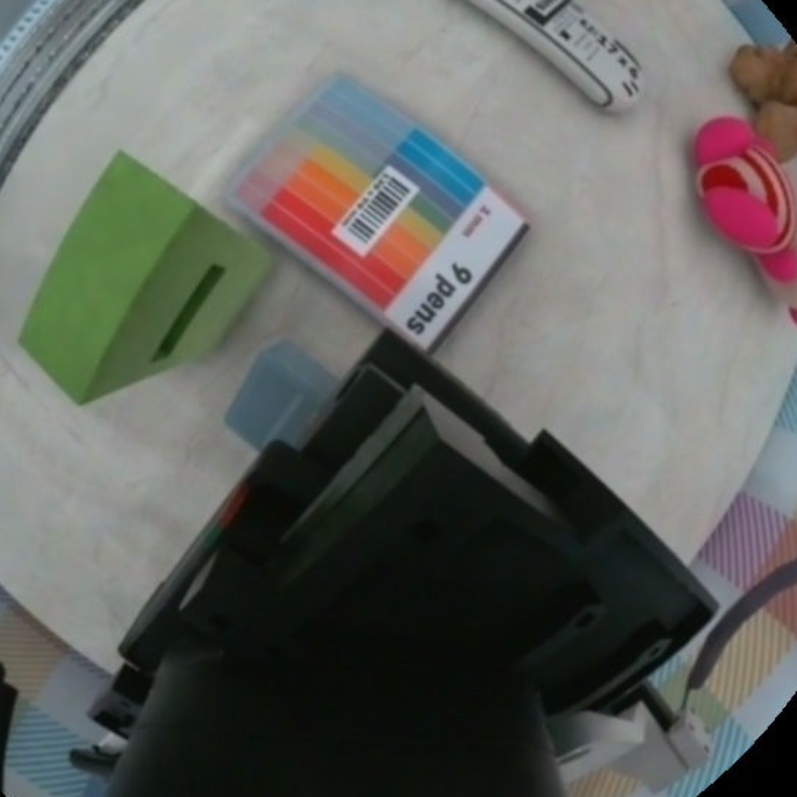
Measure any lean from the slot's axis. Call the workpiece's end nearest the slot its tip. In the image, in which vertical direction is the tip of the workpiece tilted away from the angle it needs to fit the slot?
Up
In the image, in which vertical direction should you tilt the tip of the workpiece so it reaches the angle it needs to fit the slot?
Down
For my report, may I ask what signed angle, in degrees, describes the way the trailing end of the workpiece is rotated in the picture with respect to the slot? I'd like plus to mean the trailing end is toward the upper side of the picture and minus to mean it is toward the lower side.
-2°
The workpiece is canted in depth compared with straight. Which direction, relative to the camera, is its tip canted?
Away from the camera
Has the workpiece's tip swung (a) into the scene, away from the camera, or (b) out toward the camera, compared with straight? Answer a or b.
a
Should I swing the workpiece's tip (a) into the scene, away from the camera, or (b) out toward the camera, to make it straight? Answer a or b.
b
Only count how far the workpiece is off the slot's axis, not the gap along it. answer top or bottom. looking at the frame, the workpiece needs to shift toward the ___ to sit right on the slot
top
